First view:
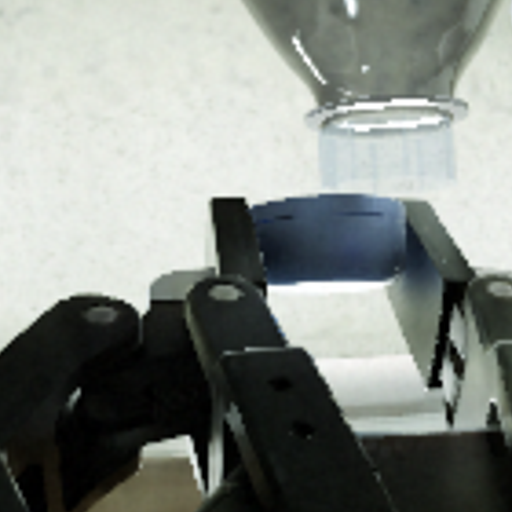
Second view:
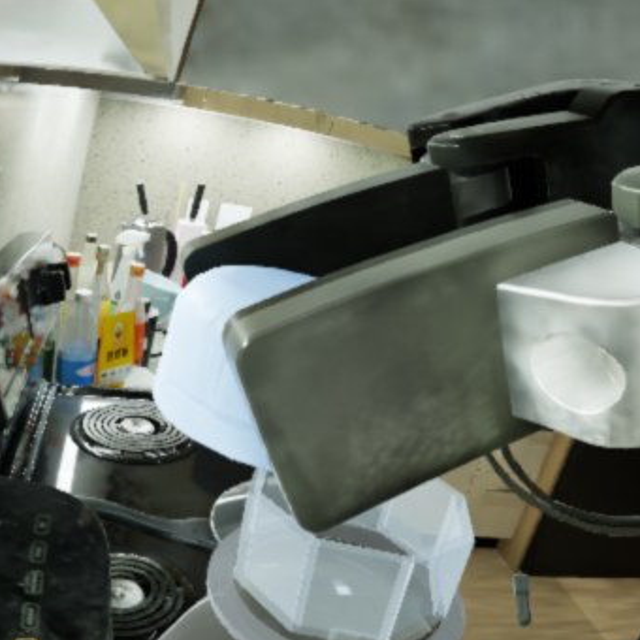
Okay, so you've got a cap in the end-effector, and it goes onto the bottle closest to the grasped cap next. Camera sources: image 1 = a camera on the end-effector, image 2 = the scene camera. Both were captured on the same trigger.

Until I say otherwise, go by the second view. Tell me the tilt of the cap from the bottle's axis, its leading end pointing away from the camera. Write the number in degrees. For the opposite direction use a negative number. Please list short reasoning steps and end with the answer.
Leading end at (283, 416)
10 mm back along its center line: (308, 338)
If it were straight, that would be at (302, 337)
The difference has a component of 0.6 px away from the camera
At about 2.46 px/mm, that's 0.6 / 2.46 = 0.2 mm
Its rear end leans asin(0.2 / 10) = 1° that way, so its leading end points towards the camera
=> -1
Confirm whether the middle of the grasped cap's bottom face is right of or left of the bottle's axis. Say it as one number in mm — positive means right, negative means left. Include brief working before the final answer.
Leading end at (283, 416), bottle at (363, 492)
Gap along the axis ≈ 3.3 mm
Pushed straight on, it lands at (278, 440)
Its miss has a component of 94.6 px left
Scale that way ≈ 8.5 px/mm
Offset = 94.6 / 8.5 = 11.1 mm
=> -11.1
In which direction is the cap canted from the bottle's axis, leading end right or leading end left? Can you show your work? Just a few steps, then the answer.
Leading end at (283, 416)
10 mm back along its center line: (308, 338)
If it were straight, that would be at (302, 337)
The difference has a component of 5.9 px right
At about 8.62 px/mm, that's 5.9 / 8.62 = 0.7 mm
Its rear end leans asin(0.7 / 10) = 4° that way, so its leading end points left
=> left
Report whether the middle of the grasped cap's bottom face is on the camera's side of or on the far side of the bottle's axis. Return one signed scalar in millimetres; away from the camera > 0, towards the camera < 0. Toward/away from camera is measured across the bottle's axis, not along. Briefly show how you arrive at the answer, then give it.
The second view: leading end at (283, 416), bottle at (363, 492)
The first view: leading end at (322, 209), bottle at (390, 187)
Let g be the gap along the axis, d the offset away from the second view's camera, and s the offset to the right in the second view
s ≈ -11.1 mm
In the second view it looks 6.3 mm out along the axis: 0.89 g + 0.45 d + 0.04 s = 6.3
In the first view it looks -13.5 mm across the axis (right is positive): -0.78 d + 0.63 s = -13.5
Solving: g = 3.4 mm, d = 8.3 mm
=> 8.3
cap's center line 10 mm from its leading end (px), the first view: (324, 261)
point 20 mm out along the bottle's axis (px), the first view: (394, 294)
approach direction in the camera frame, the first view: [-0.02, -1.00, 0.09]
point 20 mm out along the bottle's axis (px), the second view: (413, 323)
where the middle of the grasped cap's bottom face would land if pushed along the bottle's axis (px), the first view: (321, 193)
